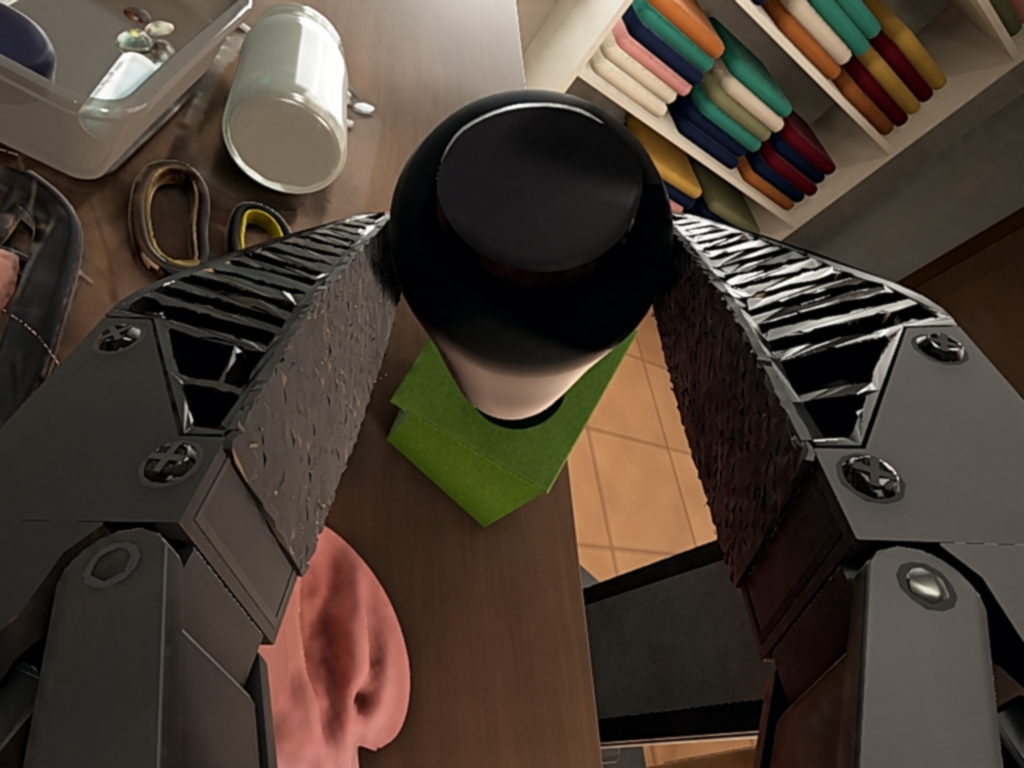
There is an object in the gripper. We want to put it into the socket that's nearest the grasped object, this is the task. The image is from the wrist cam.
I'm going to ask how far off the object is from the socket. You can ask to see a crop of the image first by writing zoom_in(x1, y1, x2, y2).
zoom_in(360, 190, 720, 550)
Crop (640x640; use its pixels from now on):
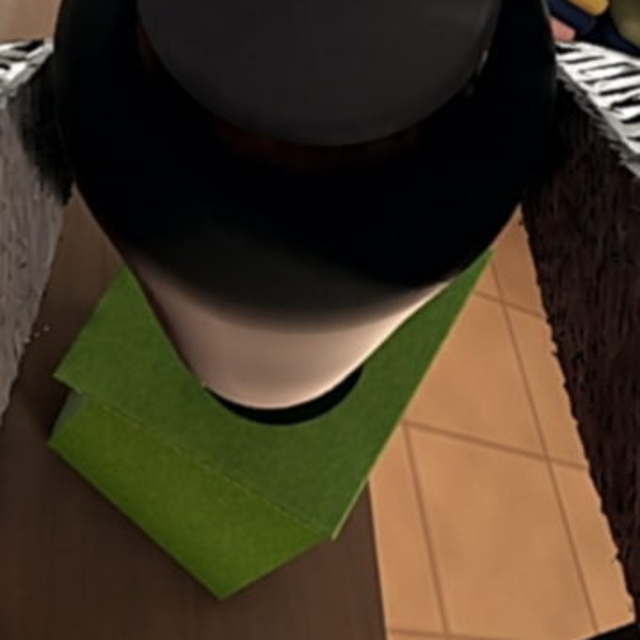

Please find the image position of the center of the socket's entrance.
(279,334)

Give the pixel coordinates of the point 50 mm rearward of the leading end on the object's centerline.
(275,259)

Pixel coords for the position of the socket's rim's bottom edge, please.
(279,425)

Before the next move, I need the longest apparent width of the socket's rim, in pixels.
181 px

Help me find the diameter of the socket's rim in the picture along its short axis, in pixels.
177 px

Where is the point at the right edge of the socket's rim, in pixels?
(370,334)

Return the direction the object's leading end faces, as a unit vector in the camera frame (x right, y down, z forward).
[-0.04, 0.19, 0.98]

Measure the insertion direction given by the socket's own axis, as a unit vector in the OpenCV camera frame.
[0.02, 0.18, 0.98]

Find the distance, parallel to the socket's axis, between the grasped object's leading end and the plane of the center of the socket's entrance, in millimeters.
Unclear when looking along the axis: about 3 to 27 mm. A look from the side would help.

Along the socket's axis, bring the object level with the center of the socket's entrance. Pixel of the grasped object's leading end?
(268,342)

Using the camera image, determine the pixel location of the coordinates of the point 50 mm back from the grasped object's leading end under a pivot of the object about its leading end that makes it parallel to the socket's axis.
(257,263)

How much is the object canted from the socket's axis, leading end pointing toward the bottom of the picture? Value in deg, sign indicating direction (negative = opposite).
1

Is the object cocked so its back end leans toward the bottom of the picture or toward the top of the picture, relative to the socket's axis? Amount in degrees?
up, 1°

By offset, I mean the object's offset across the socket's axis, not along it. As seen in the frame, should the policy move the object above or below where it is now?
Above
